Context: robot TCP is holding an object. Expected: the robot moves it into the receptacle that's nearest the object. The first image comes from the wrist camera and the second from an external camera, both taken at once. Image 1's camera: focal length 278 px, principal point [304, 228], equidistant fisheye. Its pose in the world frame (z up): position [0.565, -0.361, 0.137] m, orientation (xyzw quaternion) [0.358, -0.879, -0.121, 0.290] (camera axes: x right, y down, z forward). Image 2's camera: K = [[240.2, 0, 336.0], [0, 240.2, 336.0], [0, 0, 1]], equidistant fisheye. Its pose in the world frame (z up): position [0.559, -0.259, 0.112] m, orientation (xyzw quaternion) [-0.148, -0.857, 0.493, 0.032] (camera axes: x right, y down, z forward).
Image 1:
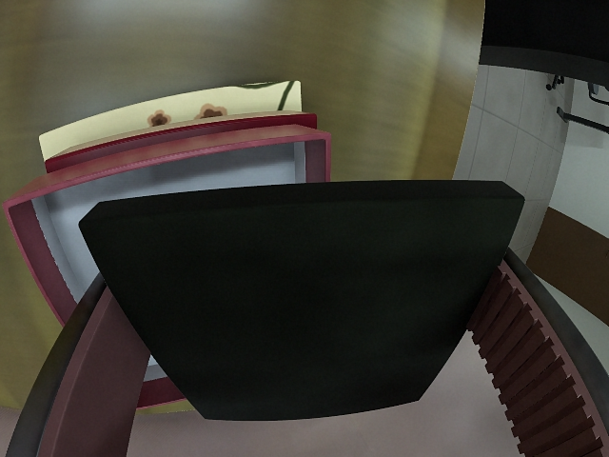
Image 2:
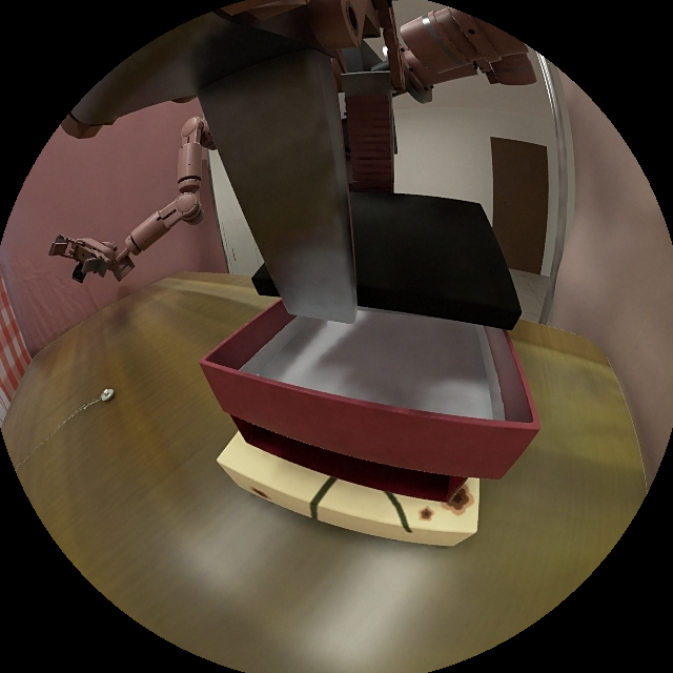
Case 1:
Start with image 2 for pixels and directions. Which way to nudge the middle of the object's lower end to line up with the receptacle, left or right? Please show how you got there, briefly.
Leading end at [394, 241], receptacle at [379, 311]
Gap along the axis ≈ 19.0 mm
Pushed straight in, it lands at [394, 286]
Its miss has a component of 15.6 px right
Scale that way ≈ 2.65 px/mm
Offset = 15.6 / 2.65 = 5.9 mm
So: left
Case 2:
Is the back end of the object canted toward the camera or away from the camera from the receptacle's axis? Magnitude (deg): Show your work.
If it were straight, the object would be seen about 81° from end-on
It's seen about 60° from end-on
Its back end leans 81 - 60 = 21° toward the camera, so its leading end points away from the camera
So: 21° toward
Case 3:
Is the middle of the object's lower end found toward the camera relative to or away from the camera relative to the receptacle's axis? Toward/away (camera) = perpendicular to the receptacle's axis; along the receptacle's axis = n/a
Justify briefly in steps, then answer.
Image 2: leading end at [394, 241], receptacle at [379, 311]
Image 1: leading end at [311, 337], receptacle at [196, 312]
Let g be the gap along the axis, d the offset away from image 2's camera, and s the offset to the right in image 2
s ≈ 5.9 mm
In image 2 it looks 27.8 mm out along the axis: 0.9 g + 0.43 d - 0.02 s = 27.8
In image 1 it looks 25.6 mm across the axis (right is positive): 0.96 d + 0.3 s = 25.6
Solving: g = 19.2 mm, d = 24.8 mm
So: away
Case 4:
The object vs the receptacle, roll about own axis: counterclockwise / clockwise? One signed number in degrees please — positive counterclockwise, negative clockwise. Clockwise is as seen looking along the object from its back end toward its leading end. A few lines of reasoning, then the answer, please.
Across its leading end, its midline runs from [302, 238] to [493, 256]
Matched to the receptacle, that would run from [303, 237] to [493, 257]
So it's rolled about 1° counterclockwise
So: 1
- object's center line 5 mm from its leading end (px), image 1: [313, 354]
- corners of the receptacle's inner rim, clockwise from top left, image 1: [6, 206], [327, 137], [322, 355], [132, 409]
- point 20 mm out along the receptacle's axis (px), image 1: [209, 370]
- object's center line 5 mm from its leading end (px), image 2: [394, 230]
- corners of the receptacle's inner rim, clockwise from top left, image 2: [202, 360], [318, 273], [482, 285], [535, 424]
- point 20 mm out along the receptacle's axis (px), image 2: [377, 251]
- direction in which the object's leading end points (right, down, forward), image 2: [0.15, 0.61, 0.78]
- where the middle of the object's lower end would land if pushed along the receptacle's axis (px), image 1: [282, 291]
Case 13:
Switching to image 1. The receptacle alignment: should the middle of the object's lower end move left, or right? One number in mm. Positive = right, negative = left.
-25.3
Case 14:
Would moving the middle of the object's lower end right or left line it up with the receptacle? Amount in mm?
25.3 mm left
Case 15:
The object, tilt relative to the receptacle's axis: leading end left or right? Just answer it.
right
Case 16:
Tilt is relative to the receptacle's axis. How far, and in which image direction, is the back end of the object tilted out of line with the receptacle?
21° to the left
